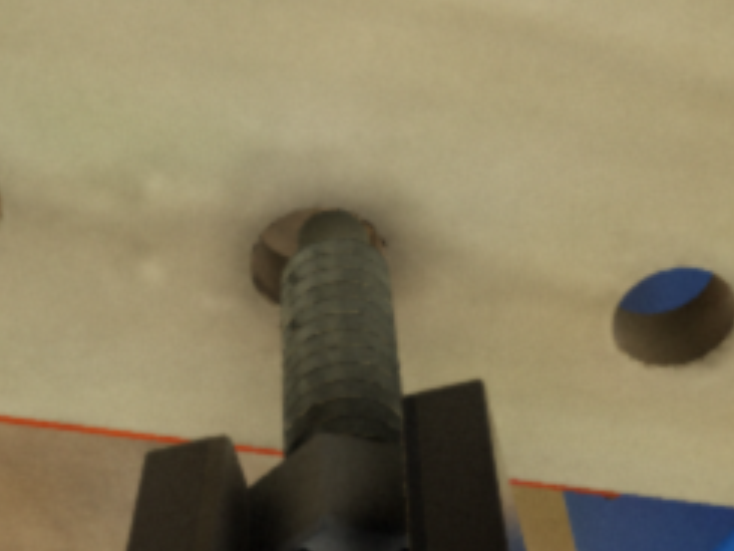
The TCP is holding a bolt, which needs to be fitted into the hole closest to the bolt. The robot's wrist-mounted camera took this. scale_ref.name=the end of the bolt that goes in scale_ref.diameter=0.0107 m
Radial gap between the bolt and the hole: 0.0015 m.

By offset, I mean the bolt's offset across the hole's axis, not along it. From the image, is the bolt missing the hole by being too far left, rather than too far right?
No
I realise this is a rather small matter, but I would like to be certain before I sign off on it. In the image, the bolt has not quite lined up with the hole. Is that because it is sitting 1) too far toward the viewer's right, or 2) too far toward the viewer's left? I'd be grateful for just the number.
1
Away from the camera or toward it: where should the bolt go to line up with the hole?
Away from it
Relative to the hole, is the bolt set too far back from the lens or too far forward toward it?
Too far forward toward the lens, 3.7 mm.
